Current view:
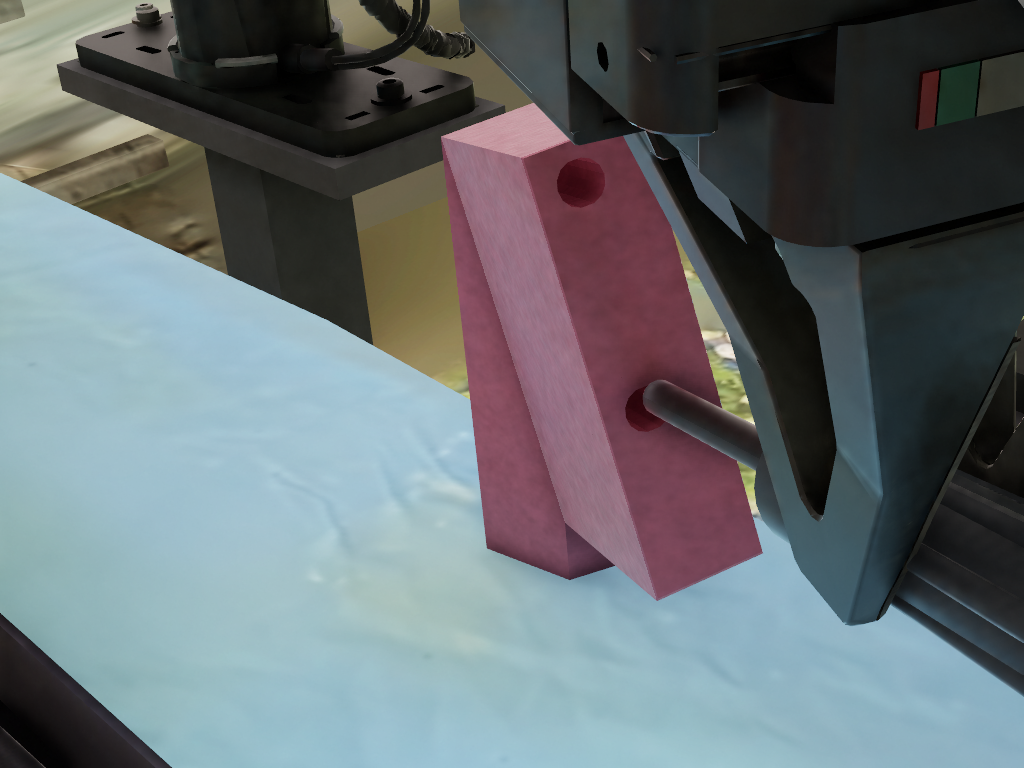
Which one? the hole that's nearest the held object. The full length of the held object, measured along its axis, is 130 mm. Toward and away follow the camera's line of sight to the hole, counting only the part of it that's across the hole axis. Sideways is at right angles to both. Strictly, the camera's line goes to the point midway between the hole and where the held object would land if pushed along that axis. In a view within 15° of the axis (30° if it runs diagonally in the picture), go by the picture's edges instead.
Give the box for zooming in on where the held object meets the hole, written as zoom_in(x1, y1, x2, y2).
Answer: zoom_in(600, 310, 750, 460)
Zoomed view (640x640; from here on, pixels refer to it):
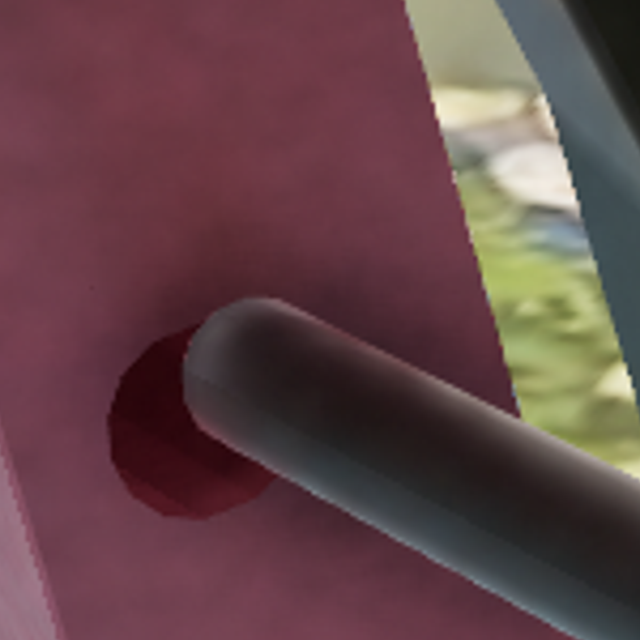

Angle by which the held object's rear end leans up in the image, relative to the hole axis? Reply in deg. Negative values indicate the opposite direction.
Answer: 0

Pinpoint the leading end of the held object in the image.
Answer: (237, 363)

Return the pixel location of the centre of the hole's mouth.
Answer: (204, 420)

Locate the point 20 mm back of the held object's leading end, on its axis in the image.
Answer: (450, 483)

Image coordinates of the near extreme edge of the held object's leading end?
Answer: (177, 329)

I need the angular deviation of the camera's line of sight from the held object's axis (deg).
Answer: 28

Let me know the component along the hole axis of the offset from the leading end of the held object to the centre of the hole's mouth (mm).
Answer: 1.9

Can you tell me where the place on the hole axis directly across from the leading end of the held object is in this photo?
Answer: (222, 430)

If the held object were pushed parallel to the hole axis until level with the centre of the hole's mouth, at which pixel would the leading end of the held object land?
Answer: (219, 353)
